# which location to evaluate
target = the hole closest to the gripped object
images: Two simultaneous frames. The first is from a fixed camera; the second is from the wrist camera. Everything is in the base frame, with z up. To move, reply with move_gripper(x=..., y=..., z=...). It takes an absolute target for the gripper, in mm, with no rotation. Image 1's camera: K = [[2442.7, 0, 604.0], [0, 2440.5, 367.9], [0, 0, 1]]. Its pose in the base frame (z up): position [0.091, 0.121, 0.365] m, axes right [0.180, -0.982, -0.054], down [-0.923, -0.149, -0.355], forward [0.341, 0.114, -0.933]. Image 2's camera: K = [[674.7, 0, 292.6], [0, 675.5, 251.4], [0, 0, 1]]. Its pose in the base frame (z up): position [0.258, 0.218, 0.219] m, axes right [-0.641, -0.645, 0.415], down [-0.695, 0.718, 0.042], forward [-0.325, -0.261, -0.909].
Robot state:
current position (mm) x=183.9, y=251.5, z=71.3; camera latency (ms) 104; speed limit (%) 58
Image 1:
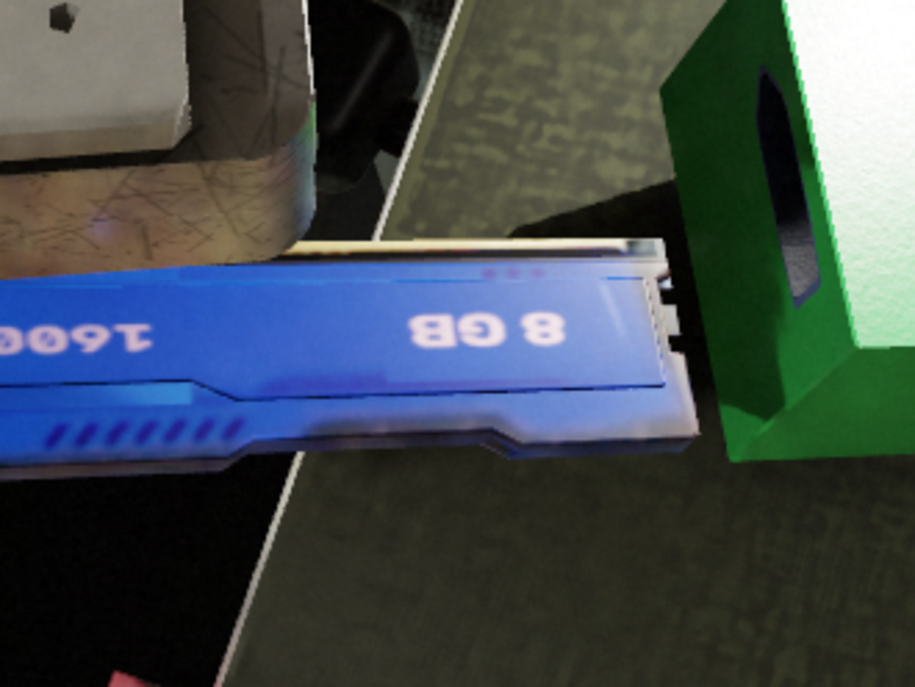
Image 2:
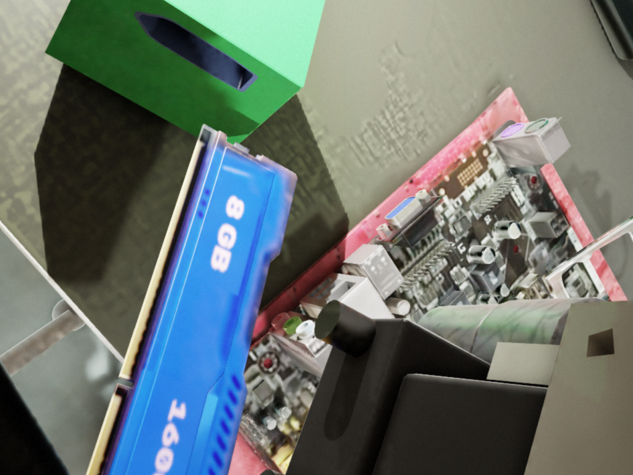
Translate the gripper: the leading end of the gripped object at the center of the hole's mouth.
move_gripper(x=215.7, y=240.6, z=64.2)
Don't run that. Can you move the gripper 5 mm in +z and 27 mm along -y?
move_gripper(x=183.9, y=224.5, z=76.3)
